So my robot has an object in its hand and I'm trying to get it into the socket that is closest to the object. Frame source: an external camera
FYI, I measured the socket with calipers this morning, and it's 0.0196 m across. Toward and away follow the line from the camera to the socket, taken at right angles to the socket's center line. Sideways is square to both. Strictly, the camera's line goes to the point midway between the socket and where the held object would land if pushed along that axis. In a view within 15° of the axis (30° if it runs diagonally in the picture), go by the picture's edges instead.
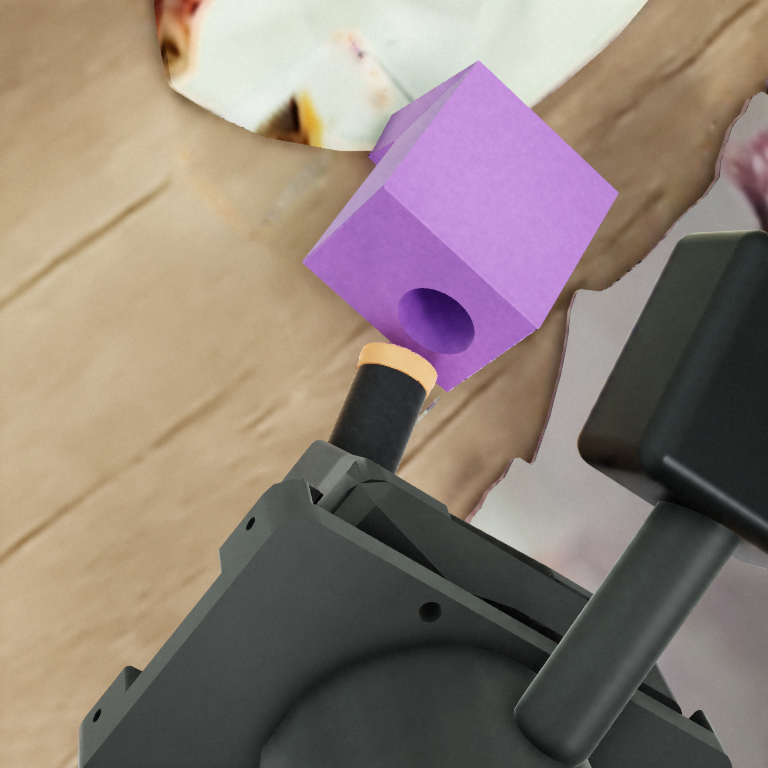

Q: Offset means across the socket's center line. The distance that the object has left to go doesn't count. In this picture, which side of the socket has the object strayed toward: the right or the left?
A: It has strayed toward the left.
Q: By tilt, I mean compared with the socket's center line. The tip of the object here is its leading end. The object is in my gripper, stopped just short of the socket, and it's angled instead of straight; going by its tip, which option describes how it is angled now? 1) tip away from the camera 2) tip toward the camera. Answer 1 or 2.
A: 2
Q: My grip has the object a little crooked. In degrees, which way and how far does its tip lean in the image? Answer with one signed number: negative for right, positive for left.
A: 10°
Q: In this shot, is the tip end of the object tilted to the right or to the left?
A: It's tilted to the left.
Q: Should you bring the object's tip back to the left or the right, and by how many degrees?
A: The right, 10°
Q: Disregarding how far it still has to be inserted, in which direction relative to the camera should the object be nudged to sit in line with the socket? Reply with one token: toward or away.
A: toward
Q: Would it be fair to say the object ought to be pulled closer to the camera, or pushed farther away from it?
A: pulled
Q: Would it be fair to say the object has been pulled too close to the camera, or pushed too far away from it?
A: pushed
